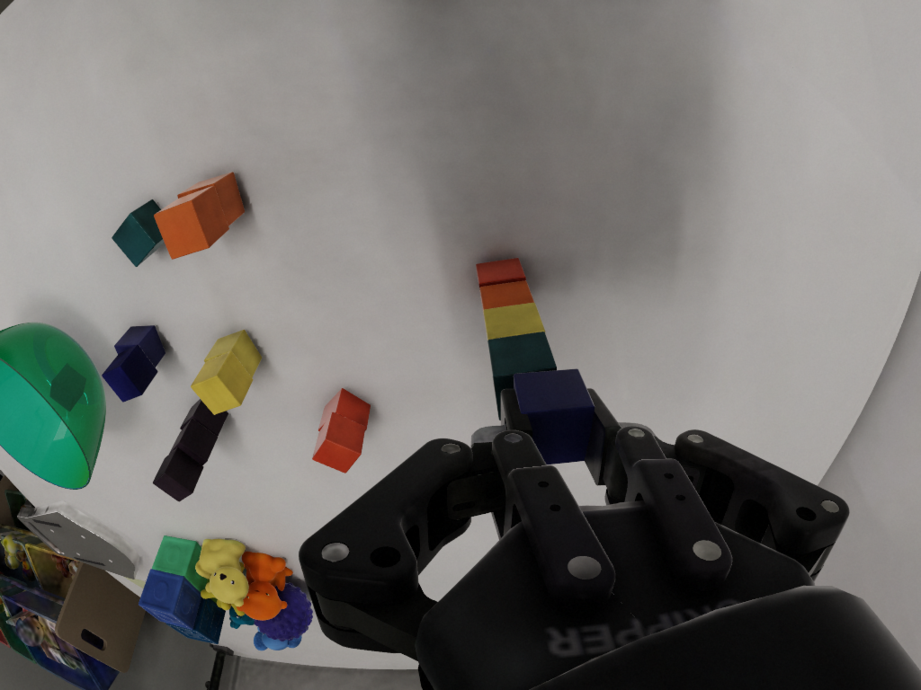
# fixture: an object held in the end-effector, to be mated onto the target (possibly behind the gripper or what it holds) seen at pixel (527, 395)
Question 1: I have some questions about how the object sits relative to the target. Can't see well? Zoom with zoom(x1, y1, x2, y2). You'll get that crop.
zoom(440, 330, 620, 510)
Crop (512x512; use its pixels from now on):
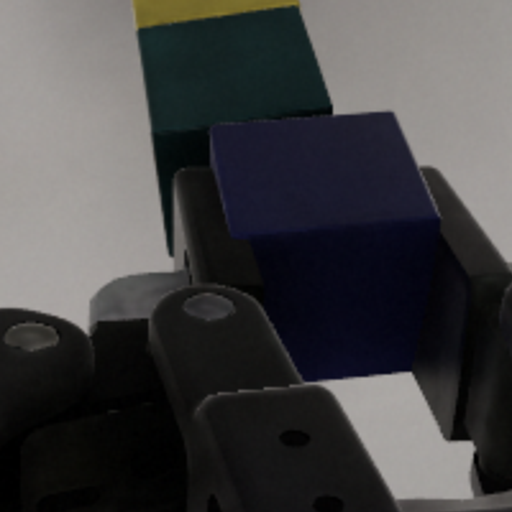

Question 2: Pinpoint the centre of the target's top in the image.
(248, 187)

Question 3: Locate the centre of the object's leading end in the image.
(301, 192)

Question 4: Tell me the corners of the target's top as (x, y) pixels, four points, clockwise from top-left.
(150, 131), (335, 104), (336, 236), (167, 262)

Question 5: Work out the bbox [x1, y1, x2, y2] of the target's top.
[150, 104, 336, 262]

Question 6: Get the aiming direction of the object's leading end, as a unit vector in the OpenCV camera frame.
[0.00, -0.47, 0.88]

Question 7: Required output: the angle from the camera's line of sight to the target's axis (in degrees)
43.4°

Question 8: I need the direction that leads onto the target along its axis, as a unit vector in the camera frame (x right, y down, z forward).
[-0.04, -0.58, 0.81]

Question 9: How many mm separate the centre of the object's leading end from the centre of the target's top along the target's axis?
4.0 mm

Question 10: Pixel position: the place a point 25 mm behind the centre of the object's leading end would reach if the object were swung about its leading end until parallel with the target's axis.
(337, 324)

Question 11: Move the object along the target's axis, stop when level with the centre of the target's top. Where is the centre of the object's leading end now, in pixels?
(295, 173)

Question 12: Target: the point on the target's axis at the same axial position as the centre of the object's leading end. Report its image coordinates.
(252, 206)

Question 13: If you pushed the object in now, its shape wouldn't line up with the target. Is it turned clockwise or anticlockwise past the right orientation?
It's turned clockwise past it.

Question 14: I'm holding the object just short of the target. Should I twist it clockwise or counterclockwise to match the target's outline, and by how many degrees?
Counterclockwise, 4.1 degrees.

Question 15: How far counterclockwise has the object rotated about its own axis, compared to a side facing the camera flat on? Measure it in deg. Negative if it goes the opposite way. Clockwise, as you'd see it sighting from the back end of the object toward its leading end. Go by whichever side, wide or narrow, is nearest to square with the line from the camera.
-14.2

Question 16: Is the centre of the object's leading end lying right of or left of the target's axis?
right

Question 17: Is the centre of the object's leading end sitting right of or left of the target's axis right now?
right

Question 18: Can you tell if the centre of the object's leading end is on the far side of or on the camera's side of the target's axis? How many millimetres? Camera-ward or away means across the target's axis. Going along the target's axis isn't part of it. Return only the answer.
camera's side, 0.3 mm

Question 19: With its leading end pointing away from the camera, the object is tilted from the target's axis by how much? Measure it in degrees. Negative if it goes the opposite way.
7.6

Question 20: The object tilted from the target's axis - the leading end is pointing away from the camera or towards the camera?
away

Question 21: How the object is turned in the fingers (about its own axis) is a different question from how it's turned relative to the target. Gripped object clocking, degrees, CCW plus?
+5.0°

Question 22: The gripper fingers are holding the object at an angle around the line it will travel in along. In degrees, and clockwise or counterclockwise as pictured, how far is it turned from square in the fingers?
5.0 degrees, counterclockwise
